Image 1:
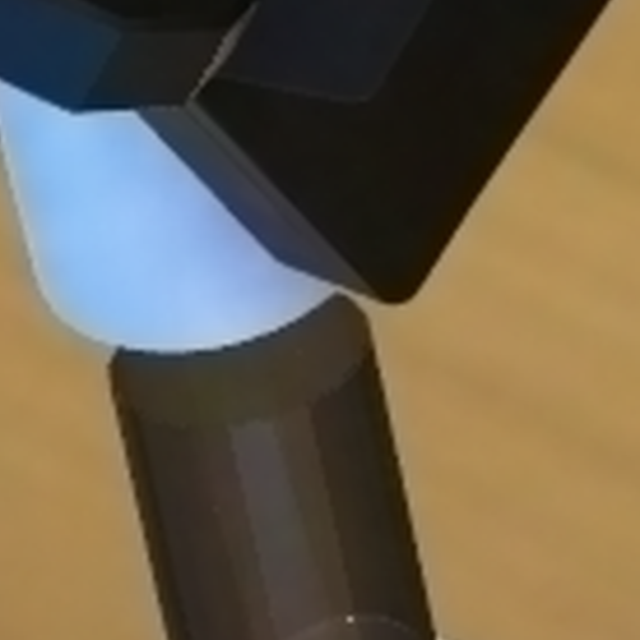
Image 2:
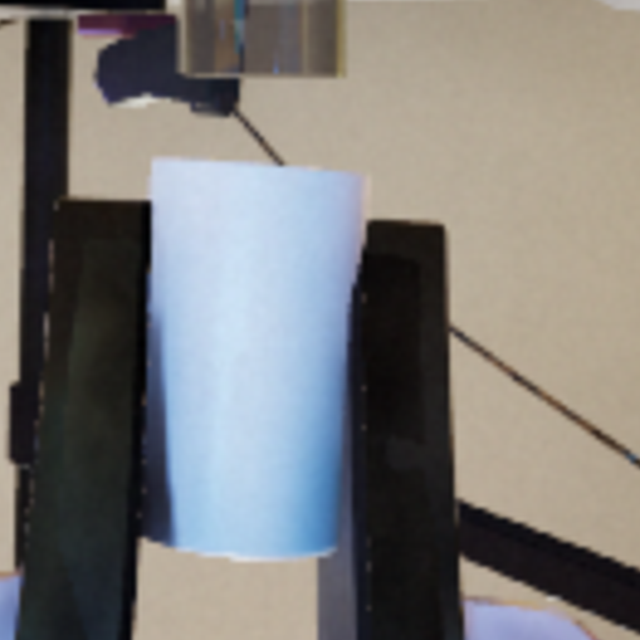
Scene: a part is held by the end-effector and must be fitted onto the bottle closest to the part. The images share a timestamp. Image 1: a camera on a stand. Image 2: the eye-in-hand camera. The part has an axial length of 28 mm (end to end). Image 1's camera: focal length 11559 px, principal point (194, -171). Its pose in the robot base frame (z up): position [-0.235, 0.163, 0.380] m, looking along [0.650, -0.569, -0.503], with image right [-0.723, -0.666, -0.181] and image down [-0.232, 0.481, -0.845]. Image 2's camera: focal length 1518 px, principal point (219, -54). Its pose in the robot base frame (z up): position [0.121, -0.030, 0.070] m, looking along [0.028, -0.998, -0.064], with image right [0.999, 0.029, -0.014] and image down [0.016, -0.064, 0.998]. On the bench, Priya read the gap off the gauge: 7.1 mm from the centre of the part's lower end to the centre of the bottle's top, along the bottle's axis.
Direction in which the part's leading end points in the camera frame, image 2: [0.08, -0.98, 0.17]
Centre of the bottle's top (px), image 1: (239, 351)
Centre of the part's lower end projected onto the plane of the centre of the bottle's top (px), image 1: (233, 356)
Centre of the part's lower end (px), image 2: (261, 167)
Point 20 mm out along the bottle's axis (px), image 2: (260, 333)
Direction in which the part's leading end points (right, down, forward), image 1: [0.20, 0.77, 0.60]
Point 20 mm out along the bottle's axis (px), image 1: (165, 13)

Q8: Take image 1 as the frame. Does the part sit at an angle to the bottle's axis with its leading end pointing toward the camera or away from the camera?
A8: Away

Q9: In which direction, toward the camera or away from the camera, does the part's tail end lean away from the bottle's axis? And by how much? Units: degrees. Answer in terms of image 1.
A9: Toward, 7 deg

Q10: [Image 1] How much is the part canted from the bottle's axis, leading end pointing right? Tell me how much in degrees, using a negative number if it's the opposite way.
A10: +2

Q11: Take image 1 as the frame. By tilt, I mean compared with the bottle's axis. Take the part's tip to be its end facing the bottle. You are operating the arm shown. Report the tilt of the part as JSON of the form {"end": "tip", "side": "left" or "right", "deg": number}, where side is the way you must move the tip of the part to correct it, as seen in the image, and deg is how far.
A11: {"end": "tip", "side": "left", "deg": 2}
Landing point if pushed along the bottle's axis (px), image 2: (262, 76)
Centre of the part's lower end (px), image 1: (208, 238)
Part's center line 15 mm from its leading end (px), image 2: (247, 364)
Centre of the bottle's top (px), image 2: (263, 76)

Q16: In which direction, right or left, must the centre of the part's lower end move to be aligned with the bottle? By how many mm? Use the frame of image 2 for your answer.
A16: 0 mm
